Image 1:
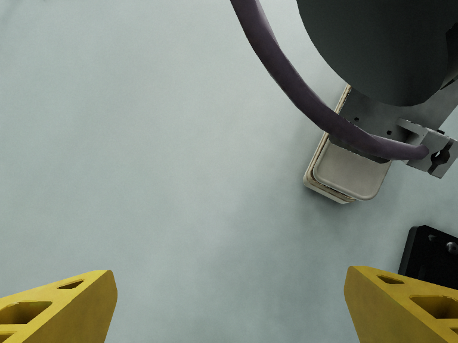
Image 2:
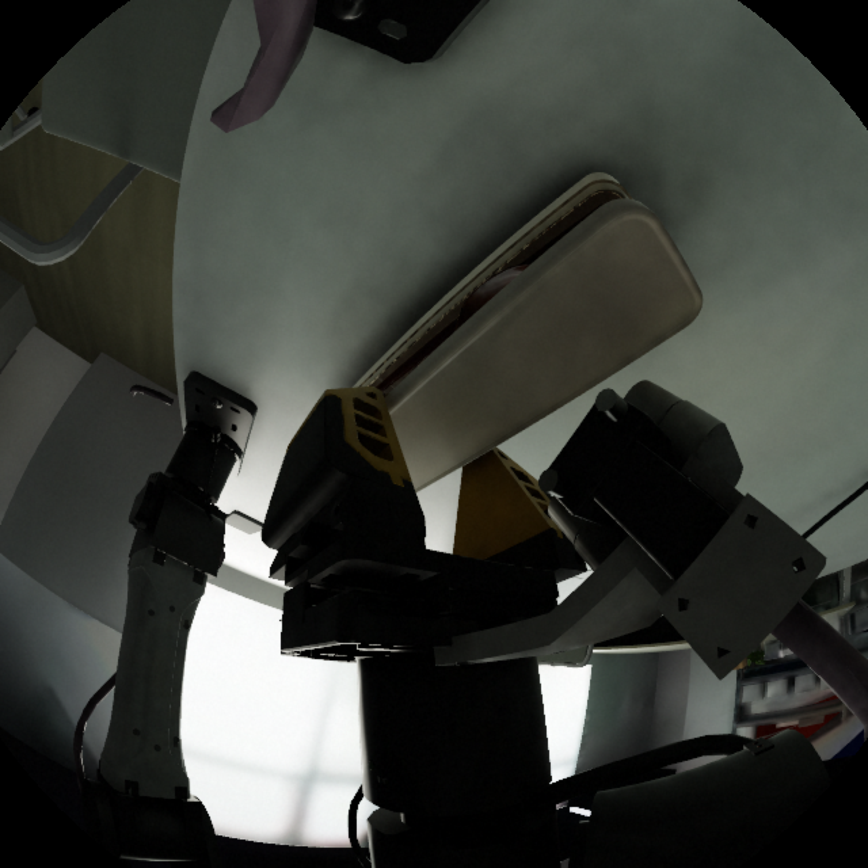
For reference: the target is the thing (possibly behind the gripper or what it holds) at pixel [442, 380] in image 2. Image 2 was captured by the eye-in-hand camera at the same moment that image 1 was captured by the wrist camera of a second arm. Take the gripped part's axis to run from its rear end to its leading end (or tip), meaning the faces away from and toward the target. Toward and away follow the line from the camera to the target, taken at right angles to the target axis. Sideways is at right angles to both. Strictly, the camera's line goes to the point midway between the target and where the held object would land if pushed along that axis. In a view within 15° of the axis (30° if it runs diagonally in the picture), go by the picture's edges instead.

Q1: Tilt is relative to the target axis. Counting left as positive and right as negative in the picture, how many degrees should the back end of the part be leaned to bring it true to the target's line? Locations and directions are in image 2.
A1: 11.9°
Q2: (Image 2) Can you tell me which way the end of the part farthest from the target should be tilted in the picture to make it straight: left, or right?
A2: Left
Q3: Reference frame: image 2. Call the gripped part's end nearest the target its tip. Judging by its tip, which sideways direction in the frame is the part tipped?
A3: Left
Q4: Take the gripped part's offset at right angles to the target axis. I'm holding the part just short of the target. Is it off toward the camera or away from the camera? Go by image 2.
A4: It's off toward the camera.
